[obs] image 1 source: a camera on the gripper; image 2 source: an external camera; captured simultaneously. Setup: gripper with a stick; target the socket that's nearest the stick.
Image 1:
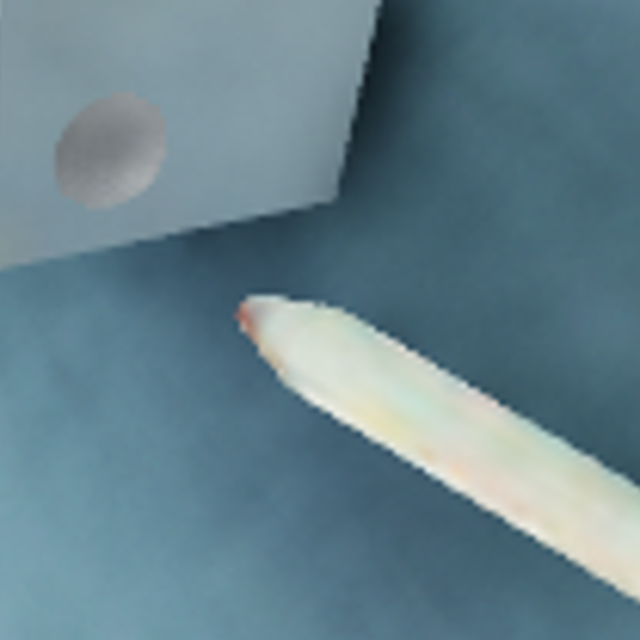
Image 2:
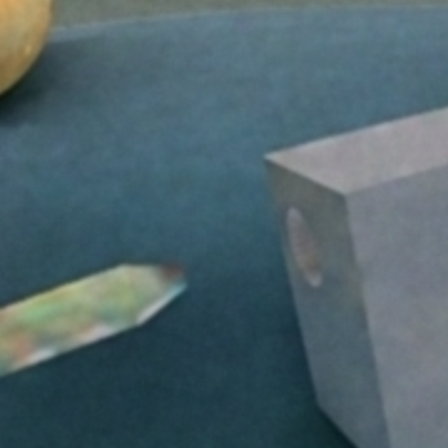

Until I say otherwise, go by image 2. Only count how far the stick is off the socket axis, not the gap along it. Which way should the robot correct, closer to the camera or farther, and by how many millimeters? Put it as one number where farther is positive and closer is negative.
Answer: -10.9 mm

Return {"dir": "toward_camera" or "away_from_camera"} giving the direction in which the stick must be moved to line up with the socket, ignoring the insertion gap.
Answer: {"dir": "toward_camera"}

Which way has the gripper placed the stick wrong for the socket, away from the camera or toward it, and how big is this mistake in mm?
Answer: Away from the camera, 10.9 mm.

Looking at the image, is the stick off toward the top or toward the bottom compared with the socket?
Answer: It's off toward the top of the image.
